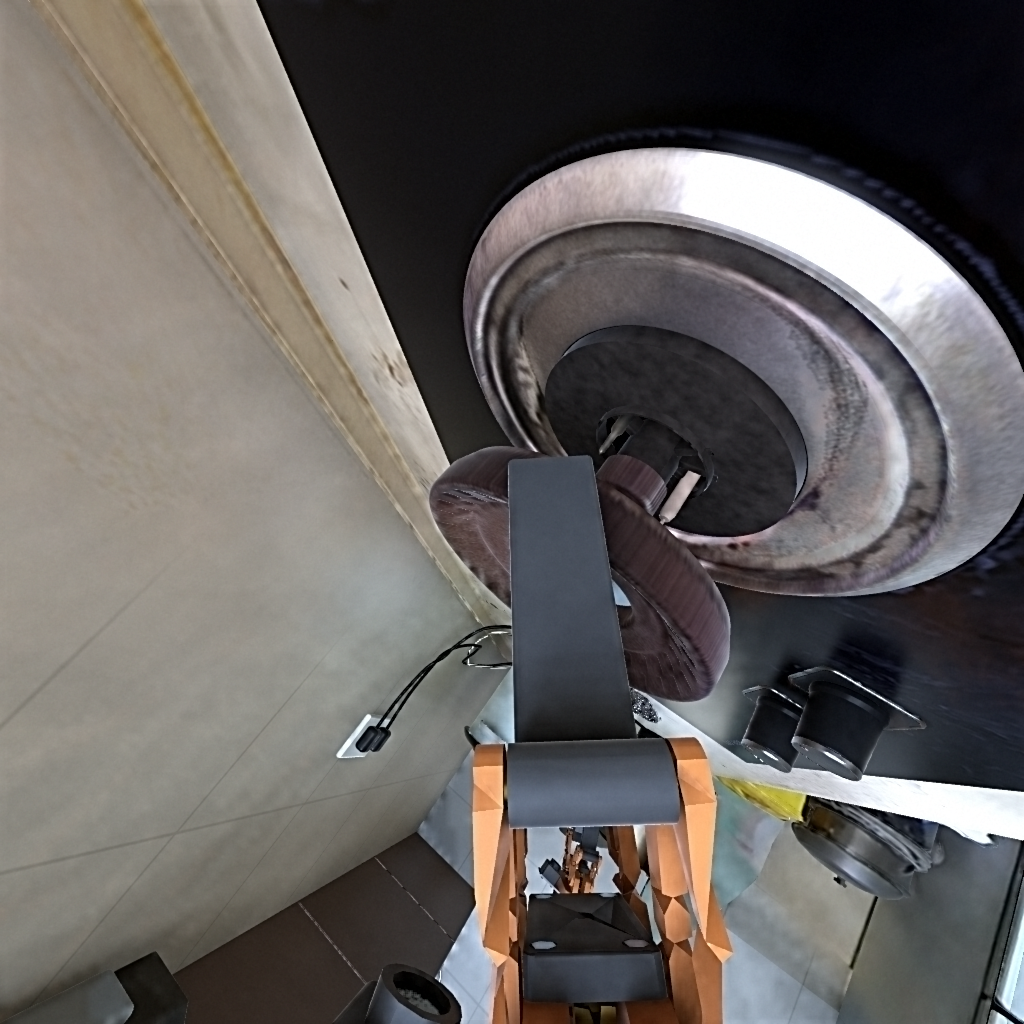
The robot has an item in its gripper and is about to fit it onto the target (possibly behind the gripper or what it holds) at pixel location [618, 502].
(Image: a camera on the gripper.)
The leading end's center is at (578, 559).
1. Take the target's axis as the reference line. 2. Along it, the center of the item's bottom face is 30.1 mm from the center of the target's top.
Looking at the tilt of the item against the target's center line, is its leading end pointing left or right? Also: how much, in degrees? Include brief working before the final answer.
Leading end at (578, 559)
10 mm back along its center line: (564, 579)
If it were straight, that would be at (564, 580)
The difference has a component of 0.6 px left
At about 2.67 px/mm, that's 0.6 / 2.67 = 0.2 mm
Its rear end leans asin(0.2 / 10) = 1° that way, so its leading end points right
So: 1° right

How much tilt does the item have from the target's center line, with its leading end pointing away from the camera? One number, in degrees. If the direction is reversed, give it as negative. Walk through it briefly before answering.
If it were straight, the item would be seen about 72° from end-on
It's seen about 68° from end-on
Its rear end leans 72 - 68 = 4° toward the camera, so its leading end points away from the camera
So: 4

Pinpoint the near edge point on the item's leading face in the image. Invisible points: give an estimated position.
(624, 494)

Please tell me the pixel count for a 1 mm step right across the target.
2.5

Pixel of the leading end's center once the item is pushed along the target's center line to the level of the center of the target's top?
(618, 502)

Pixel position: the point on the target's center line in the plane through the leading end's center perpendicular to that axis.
(578, 559)
